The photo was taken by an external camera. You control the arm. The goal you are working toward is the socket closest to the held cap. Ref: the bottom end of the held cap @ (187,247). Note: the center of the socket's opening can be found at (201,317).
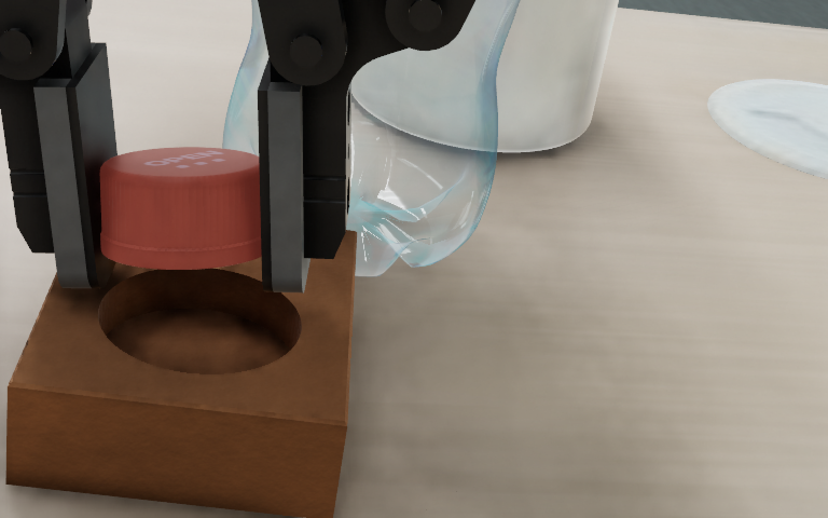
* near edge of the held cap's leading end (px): (182,270)
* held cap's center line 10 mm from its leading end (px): (185,190)
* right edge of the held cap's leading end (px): (272,245)
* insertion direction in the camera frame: [-0.15, 0.87, 0.47]
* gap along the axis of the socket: 11 mm
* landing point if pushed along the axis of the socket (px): (182,303)
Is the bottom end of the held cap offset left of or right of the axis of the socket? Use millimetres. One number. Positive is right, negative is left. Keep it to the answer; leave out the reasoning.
-3
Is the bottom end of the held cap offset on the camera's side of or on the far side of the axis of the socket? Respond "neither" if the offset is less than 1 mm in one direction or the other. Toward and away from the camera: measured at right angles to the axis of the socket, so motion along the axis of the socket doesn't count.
far side
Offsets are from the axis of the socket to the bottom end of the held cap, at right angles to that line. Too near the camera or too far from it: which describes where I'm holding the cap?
Too far from it.
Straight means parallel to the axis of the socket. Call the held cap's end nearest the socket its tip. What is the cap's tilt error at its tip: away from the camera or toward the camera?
The tip is off by 14° toward the camera.
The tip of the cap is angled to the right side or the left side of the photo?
It is angled to the right side.
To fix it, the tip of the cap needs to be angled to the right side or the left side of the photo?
It needs to be angled to the left side.
